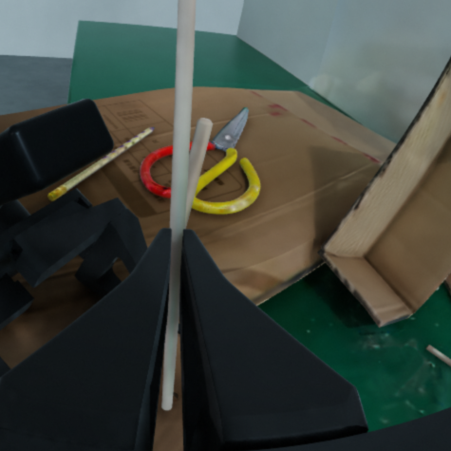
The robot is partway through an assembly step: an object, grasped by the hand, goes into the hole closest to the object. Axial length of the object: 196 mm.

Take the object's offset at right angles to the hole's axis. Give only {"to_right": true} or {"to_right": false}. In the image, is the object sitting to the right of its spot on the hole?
{"to_right": false}
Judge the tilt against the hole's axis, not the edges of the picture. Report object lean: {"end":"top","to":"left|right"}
{"end":"top","to":"left"}
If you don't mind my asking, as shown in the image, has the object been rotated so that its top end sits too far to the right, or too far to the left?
Its top end sits 8° too far to the left.
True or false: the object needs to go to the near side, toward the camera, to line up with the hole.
False
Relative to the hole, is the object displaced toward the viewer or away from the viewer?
Toward the viewer
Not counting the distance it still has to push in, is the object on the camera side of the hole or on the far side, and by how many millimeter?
On the camera side, 8.5 mm.
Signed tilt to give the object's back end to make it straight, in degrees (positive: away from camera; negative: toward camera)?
-4°
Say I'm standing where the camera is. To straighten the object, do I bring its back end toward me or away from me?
Toward
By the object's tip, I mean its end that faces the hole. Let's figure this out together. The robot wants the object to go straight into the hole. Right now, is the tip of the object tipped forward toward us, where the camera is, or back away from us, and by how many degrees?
Forward toward us, 4 degrees.
